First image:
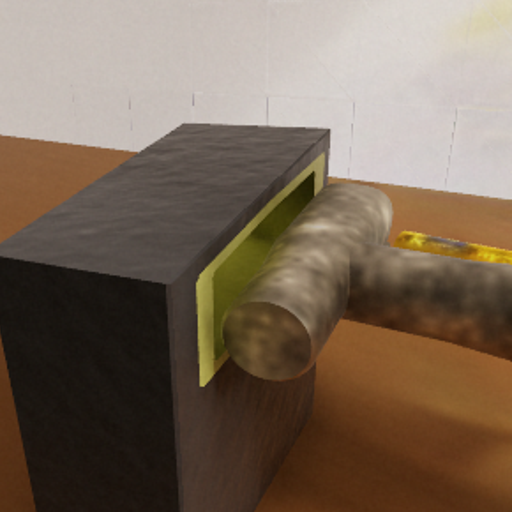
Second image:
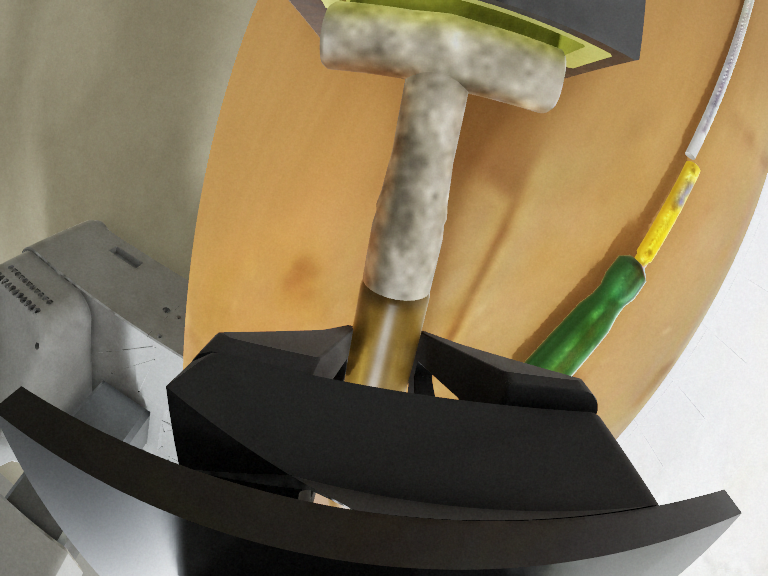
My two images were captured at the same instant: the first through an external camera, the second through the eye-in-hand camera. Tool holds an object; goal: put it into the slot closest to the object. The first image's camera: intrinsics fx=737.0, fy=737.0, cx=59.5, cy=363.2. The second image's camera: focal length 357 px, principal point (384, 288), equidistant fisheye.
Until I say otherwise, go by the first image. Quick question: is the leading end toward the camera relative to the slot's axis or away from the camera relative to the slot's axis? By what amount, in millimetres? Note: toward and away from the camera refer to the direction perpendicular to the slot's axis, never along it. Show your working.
The first image: leading end at (267, 264), slot at (269, 257)
The second image: leading end at (450, 16), slot at (462, 16)
Let g be the gap along the axis, d the offset away from the first image's camera, and s the offset downward in the first image
s ≈ 1.6 mm
In the first image it looks -0.1 mm out along the axis: 0.95 g + 0.31 d = -0.1
In the second image it looks -3.1 mm across the axis (right is positive): 0.84 d - 0.54 s = -3.1
Solving: g = 0.8 mm, d = -2.7 mm
Final answer: 2.7 mm toward
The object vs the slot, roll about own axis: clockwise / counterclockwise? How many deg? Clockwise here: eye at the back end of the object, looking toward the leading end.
1° counterclockwise
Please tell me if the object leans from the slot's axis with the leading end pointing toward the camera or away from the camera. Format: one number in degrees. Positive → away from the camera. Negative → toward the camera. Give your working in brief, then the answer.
If it were straight, the object would be seen about 72° from end-on
It's seen about 75° from end-on
Its back end leans 75 - 72 = 3° away from the camera, so its leading end points toward the camera
Final answer: -3
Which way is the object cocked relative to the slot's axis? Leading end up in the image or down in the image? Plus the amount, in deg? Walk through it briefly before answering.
Leading end at (267, 264)
30 mm back along its center line: (405, 291)
If it were straight, that would be at (406, 283)
The difference has a component of 7.9 px down in the image
At about 4.8 px/mm, that's 7.9 / 4.8 = 1.6 mm
Its back end leans asin(1.6 / 30) = 3° that way, so its leading end points up in the image
Final answer: 3° up
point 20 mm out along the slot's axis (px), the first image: (357, 269)
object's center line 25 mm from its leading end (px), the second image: (433, 101)
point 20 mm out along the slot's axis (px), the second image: (448, 82)
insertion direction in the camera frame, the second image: [0.19, -0.90, -0.40]
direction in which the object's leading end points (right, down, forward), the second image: [0.17, -0.87, -0.47]
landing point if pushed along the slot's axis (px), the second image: (450, 14)
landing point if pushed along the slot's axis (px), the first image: (264, 263)
